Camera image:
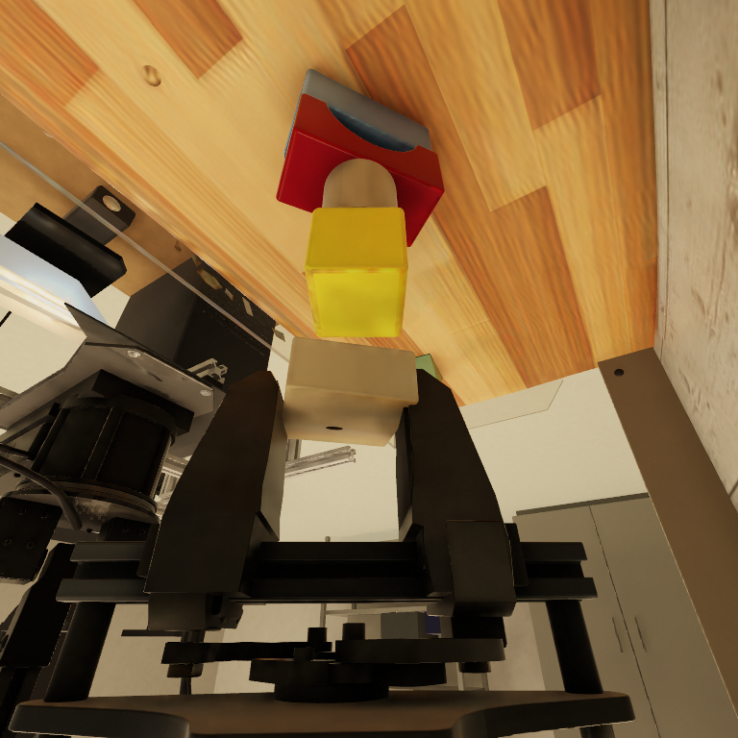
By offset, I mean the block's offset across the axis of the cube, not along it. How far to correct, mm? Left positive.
-3 mm
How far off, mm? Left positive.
3 mm
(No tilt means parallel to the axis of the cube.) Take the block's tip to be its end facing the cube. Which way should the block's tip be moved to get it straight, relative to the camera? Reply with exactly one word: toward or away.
away
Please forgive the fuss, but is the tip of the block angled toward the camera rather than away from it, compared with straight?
Yes
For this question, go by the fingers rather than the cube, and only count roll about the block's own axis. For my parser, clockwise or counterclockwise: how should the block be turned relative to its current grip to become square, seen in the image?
counterclockwise
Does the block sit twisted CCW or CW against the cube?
It sits twisted 13° CW.
